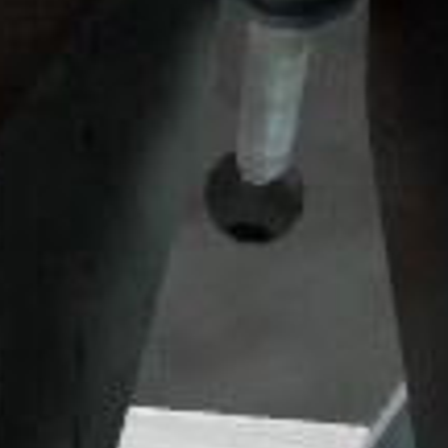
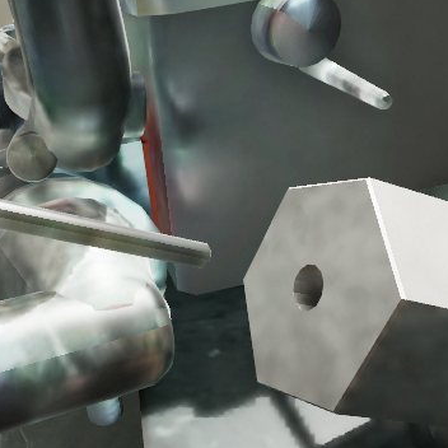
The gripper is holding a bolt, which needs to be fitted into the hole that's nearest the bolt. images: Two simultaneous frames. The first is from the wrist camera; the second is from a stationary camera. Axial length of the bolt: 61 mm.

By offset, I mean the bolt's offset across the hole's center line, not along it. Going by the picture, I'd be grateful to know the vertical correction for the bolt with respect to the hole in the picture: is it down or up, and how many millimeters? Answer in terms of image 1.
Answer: Up, 1.7 mm

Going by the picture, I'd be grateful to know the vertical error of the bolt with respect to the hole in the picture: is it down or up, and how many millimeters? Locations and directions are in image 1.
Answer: Down, 1.7 mm
